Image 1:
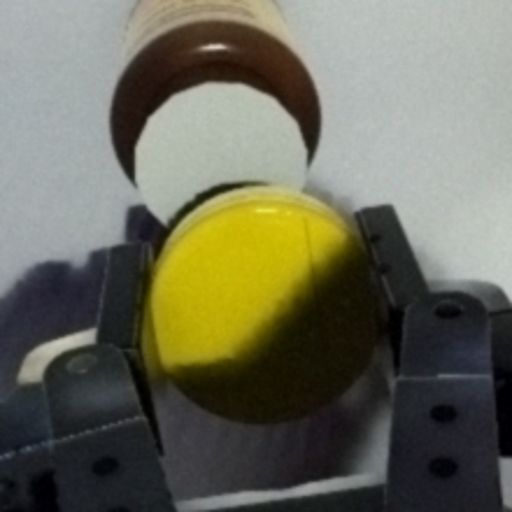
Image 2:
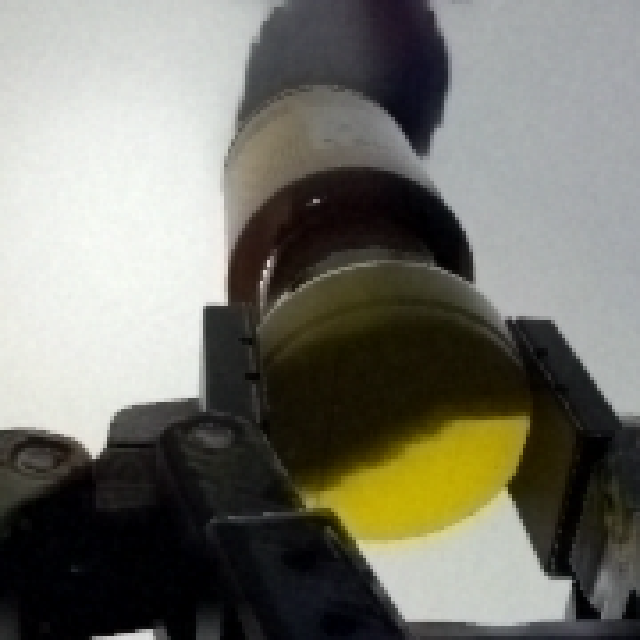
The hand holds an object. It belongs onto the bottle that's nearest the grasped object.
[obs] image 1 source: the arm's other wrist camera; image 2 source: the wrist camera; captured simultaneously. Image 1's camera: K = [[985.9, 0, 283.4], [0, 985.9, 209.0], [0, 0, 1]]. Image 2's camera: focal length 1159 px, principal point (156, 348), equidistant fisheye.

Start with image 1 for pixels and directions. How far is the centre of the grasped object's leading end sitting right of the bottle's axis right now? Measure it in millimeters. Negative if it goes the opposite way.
4.7
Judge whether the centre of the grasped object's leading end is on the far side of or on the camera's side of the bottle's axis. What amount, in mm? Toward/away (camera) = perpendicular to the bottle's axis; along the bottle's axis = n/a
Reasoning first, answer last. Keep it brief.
Image 1: leading end at (262, 292), bottle at (221, 166)
Image 2: leading end at (379, 377), bottle at (369, 345)
Let g be the gap along the axis, d the offset away from image 1's camera, and s the offset to the right in image 1
s ≈ 4.7 mm
In image 1 it looks 23.7 mm out along the axis: 0.36 g + 0.93 d - 0.03 s = 23.7
In image 2 it looks 4.8 mm out along the axis: 0.44 g - 0.83 d - 0.35 s = 4.8
Solving: g = 36.4 mm, d = 11.5 mm
Final answer: far side, 11.5 mm
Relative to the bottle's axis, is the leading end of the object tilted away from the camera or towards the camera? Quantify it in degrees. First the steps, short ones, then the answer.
If it were straight, the object would be seen about 29° from end-on
It's seen about 17° from end-on
Its tail end leans 29 - 17 = 12° towards the camera, so its leading end points away from the camera
Final answer: away, 12°
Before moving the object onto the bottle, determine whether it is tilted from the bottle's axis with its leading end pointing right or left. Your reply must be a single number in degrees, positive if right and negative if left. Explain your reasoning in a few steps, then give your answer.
Leading end at (262, 292)
10 mm back along its center line: (264, 309)
If it were straight, that would be at (267, 320)
The difference has a component of 1.1 px left
At about 5.77 px/mm, that's 1.1 / 5.77 = 0.2 mm
Its tail end leans asin(0.2 / 10) = 1° that way, so its leading end points right
Final answer: 1
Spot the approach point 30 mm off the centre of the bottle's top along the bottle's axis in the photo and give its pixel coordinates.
(227, 224)
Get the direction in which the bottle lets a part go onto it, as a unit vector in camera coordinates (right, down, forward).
[-0.10, -0.40, 0.91]
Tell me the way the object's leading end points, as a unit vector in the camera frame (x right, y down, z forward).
[-0.05, -0.21, 0.98]
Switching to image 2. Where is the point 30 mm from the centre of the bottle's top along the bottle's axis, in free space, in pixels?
(393, 427)
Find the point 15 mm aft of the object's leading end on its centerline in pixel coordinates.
(392, 446)
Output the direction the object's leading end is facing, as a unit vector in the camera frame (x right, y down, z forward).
[0.03, -0.60, 0.80]
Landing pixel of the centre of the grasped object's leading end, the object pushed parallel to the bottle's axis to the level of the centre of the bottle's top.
(350, 283)
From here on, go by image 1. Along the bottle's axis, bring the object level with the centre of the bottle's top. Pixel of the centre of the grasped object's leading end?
(249, 212)
